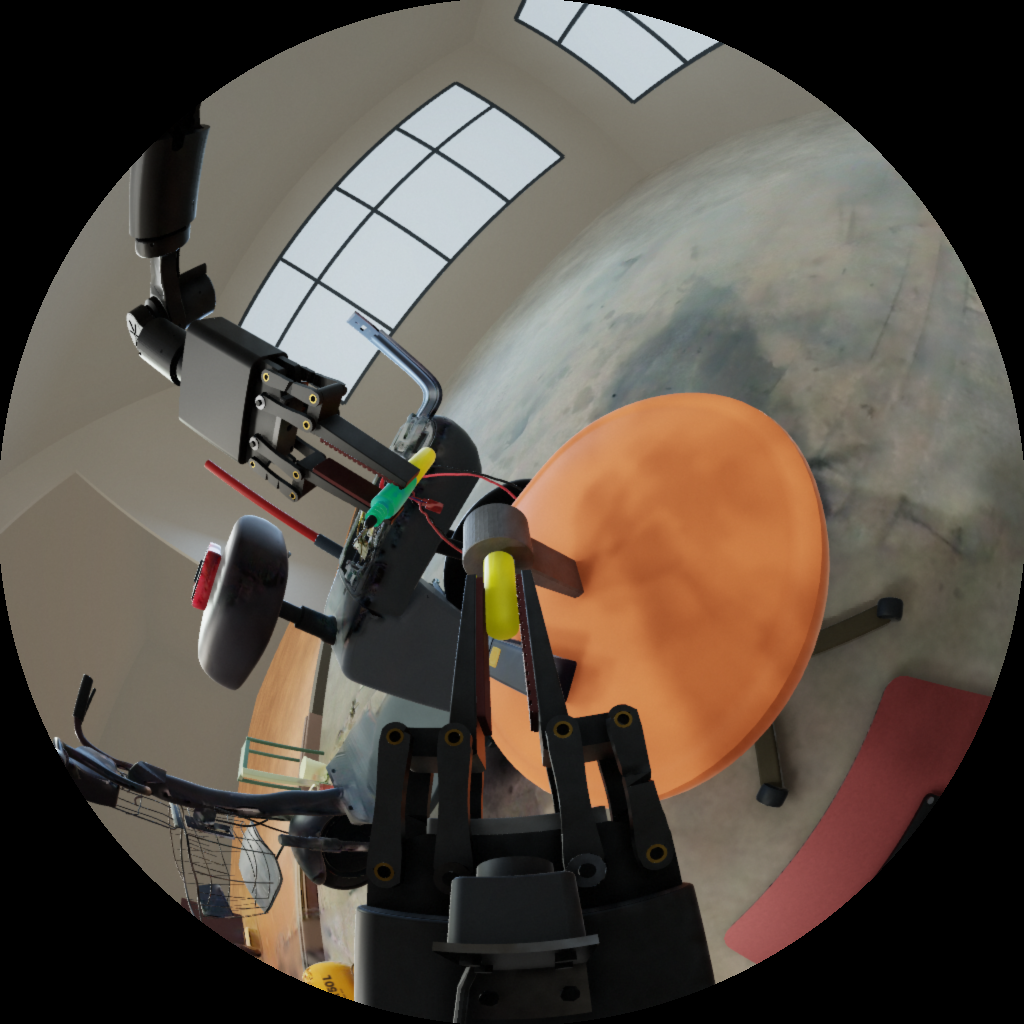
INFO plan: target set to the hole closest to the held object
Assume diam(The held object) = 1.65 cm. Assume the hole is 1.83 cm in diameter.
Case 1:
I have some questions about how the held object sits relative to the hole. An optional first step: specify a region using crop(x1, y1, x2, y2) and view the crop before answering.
crop(390, 530, 570, 710)
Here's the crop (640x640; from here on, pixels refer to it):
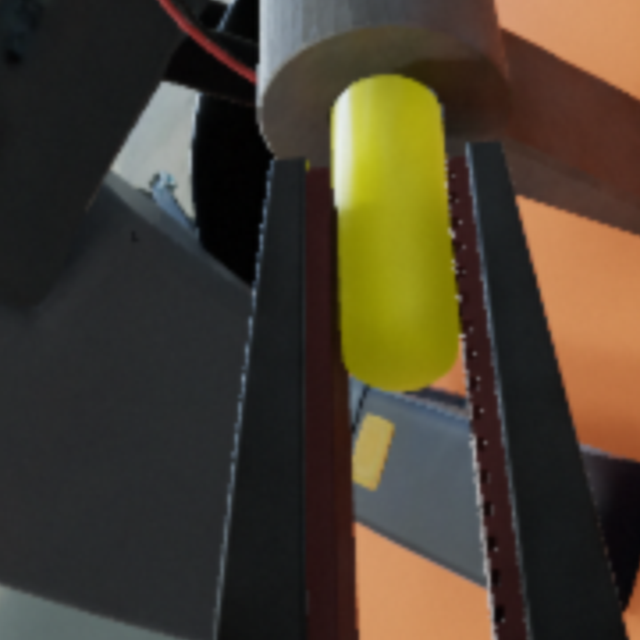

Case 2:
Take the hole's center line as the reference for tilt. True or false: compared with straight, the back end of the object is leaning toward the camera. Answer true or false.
true

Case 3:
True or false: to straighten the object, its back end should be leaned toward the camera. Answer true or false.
false

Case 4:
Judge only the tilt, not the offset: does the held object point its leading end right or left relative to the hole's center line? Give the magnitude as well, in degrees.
1 degree right

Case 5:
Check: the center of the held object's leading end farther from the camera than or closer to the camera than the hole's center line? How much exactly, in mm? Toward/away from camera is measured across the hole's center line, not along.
4.9 mm closer

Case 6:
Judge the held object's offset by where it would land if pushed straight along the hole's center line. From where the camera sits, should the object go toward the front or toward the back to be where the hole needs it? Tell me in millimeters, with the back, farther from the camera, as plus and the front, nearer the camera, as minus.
+4.9 mm
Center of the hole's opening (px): (385, 117)
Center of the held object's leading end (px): (386, 114)
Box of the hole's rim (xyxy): [328, 77, 443, 155]
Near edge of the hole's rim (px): (382, 76)
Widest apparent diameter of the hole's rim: 116 px
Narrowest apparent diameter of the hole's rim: 78 px
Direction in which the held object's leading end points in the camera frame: [-0.07, -0.54, 0.84]
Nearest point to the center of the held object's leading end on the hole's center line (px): (387, 136)
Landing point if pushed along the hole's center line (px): (385, 96)
